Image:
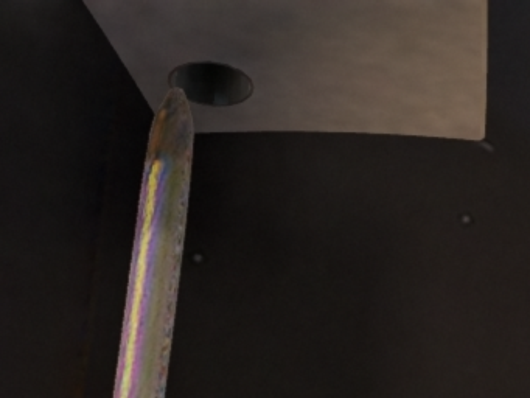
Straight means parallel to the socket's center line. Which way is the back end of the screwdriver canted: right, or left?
It's canted left.
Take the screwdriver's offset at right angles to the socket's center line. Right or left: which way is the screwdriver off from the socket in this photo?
It's off to the left.
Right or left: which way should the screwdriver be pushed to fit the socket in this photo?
It should be pushed to the right.
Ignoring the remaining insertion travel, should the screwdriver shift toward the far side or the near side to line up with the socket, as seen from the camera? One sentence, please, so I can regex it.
It should shift toward the far side.
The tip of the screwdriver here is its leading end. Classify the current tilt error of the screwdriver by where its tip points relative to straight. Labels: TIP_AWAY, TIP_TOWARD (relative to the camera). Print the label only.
TIP_TOWARD
